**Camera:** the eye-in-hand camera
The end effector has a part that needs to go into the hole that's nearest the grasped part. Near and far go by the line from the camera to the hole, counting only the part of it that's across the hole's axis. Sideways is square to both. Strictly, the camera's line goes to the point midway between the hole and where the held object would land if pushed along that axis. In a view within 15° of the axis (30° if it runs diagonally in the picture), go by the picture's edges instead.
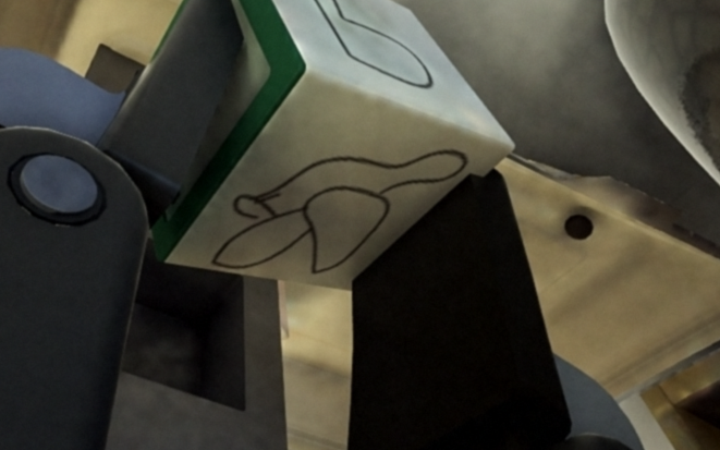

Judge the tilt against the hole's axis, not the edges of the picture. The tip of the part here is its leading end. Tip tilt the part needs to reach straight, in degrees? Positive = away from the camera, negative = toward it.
-2°
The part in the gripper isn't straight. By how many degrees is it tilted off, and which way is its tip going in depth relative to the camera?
2°, tip away from the camera
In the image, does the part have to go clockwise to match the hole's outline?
Yes.
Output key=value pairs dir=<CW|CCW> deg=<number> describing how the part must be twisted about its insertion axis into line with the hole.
dir=CW deg=18
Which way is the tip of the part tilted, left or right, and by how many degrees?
Left, 2 degrees
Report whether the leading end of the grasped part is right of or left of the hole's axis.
right
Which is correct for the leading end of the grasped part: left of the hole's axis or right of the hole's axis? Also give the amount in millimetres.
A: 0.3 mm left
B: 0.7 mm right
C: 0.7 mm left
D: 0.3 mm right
B
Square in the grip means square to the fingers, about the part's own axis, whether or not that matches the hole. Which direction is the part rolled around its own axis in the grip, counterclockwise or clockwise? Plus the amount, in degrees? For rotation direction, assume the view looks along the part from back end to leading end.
counterclockwise, 26°
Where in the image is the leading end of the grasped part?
(238, 198)
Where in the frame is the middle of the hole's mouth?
(160, 305)
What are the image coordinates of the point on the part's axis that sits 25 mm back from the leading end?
(343, 60)
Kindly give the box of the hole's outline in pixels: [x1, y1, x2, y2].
[43, 212, 245, 412]
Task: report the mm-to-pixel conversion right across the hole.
5.9
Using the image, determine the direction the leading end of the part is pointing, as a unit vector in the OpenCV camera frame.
[-0.48, 0.64, 0.60]
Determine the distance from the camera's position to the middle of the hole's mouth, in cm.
10.4 cm
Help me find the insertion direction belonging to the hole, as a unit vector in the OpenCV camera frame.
[-0.46, 0.68, 0.57]
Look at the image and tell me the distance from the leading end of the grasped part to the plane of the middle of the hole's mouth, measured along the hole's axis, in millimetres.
26.2 mm
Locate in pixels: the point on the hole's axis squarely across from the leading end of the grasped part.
(234, 196)
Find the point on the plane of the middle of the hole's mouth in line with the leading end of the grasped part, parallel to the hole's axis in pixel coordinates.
(164, 306)
